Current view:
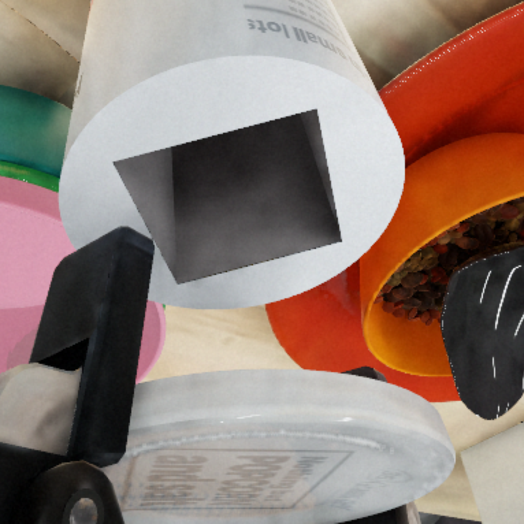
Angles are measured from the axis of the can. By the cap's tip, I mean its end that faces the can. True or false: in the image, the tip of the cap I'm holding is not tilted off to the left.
True
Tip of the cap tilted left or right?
Right
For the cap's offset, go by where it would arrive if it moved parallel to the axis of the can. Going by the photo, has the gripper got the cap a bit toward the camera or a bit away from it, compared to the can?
A bit away from the camera, 26.9 mm.
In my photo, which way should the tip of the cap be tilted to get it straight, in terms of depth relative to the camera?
Away from the camera
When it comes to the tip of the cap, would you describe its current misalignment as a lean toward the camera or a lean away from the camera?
Toward
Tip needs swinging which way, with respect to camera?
Away from the camera.
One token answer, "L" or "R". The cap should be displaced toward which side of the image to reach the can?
R
